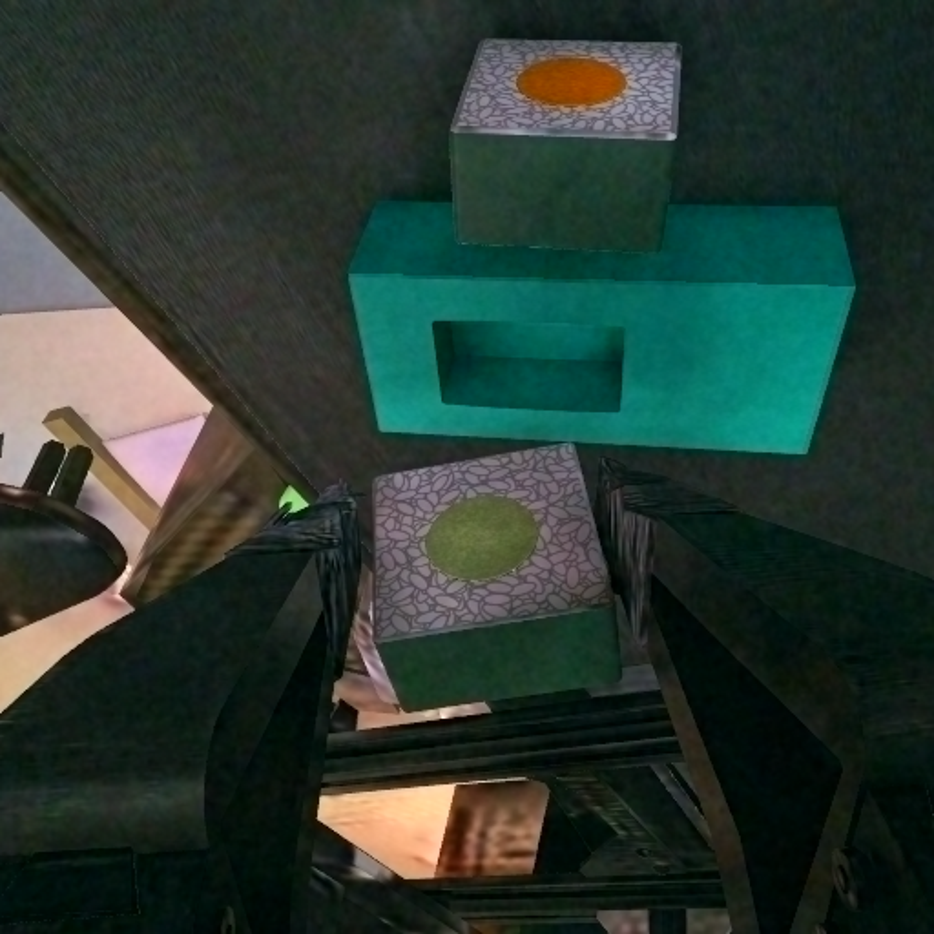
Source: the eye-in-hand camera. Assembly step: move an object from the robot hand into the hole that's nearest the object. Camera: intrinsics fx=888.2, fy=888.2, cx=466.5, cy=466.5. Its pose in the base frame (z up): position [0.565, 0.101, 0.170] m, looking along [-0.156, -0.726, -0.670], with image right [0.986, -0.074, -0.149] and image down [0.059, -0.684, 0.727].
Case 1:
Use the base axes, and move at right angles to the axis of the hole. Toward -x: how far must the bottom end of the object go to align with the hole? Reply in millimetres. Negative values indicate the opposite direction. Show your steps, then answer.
Move to the right ≈ 4.8 mm, along [0.99, -0.16, 0.00]
Move away from the viewer ≈ -3.0 mm, along [-0.16, -0.99, 0.00]
x: 4.8 × 0.99 + -3.0 × -0.16 = 5.2 mm
Final answer: -5.2
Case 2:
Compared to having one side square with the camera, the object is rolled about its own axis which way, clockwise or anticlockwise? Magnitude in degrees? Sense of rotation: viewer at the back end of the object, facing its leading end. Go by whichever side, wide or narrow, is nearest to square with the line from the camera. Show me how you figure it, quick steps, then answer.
Across its leading end, its midline runs from (385, 513) to (579, 479)
Square to the camera, that would run from (383, 507) to (579, 485)
So it's rolled about 5° anticlockwise
Final answer: 5 degrees anticlockwise
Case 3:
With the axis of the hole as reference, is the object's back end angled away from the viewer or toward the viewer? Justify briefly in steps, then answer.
If it were straight, the object would be seen about 50° from end-on
It's seen about 46° from end-on
Its back end leans 50 - 46 = 4° toward the viewer, so its leading end points away from the viewer
Final answer: toward
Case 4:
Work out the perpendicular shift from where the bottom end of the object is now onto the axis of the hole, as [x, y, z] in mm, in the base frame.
[5.3, 2.2, 0.0]
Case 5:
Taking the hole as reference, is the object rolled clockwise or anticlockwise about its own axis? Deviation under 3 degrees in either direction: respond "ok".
anticlockwise
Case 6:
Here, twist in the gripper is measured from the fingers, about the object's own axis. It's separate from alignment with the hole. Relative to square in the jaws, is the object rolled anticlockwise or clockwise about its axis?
anticlockwise
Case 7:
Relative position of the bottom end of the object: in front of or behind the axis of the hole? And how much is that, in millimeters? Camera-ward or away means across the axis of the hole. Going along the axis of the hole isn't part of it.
3.0 mm behind
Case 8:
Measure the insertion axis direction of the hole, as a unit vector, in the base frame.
[0.00, 0.00, -1.00]
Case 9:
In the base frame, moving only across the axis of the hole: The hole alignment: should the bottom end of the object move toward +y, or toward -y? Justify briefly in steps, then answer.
Move to the right ≈ 4.8 mm, along [0.99, -0.16, 0.00]
Move away from the viewer ≈ -3.0 mm, along [-0.16, -0.99, 0.00]
y: 4.8 × -0.16 + -3.0 × -0.99 = 2.2 mm
Final answer: +y
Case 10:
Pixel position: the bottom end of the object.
(481, 496)
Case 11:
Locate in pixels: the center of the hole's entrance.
(528, 367)
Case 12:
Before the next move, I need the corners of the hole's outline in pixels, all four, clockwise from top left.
(431, 318), (626, 325), (620, 413), (442, 405)
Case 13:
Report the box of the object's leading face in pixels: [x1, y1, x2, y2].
[371, 438, 583, 548]
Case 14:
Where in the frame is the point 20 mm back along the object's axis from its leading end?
(491, 580)
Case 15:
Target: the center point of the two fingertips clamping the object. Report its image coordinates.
(480, 491)
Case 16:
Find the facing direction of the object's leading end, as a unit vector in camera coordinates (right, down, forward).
[-0.07, -0.69, 0.72]
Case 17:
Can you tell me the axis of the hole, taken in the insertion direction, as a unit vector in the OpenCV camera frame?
[0.15, -0.73, 0.67]
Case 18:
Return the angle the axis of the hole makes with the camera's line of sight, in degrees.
41
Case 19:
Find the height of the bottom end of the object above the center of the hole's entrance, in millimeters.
34.6
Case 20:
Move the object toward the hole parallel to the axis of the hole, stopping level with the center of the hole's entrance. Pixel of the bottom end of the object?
(504, 374)
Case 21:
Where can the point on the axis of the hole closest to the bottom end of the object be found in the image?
(509, 490)
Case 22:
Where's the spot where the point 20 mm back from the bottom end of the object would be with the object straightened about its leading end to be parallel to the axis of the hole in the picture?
(465, 584)
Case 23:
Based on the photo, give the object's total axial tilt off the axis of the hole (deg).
13
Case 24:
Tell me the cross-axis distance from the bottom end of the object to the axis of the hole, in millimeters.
5.7
